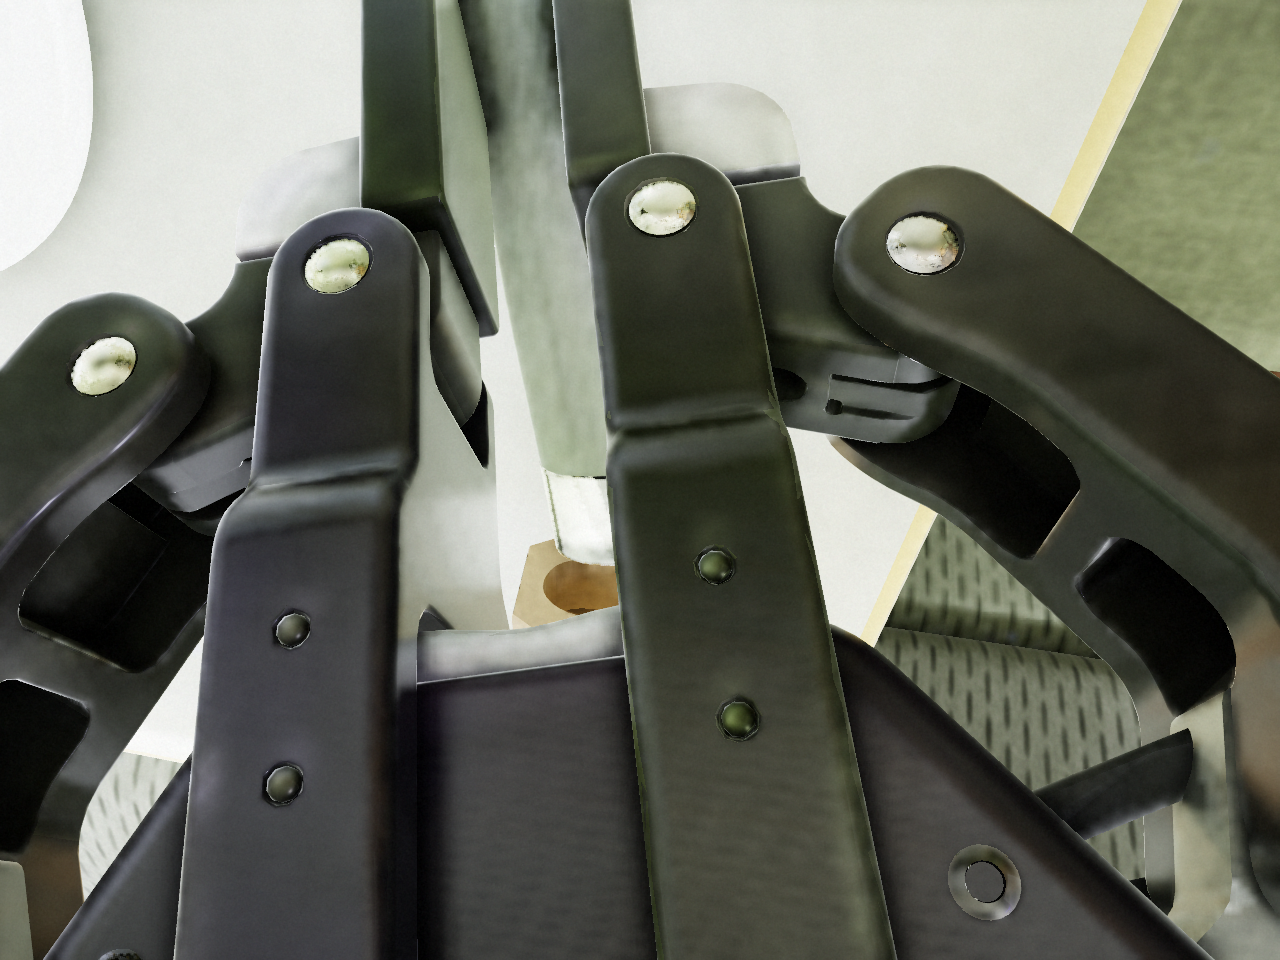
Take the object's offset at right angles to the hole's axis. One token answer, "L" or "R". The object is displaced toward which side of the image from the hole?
R
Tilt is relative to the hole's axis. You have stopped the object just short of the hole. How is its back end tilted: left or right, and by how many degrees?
Left, 10°
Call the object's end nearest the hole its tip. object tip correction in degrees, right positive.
-10
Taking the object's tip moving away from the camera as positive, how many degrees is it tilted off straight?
-14°
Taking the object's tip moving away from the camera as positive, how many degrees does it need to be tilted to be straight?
14°
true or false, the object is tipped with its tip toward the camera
true
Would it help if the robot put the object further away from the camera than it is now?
Yes
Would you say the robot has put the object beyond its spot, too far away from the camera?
No
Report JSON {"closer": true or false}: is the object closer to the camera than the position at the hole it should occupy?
{"closer": true}
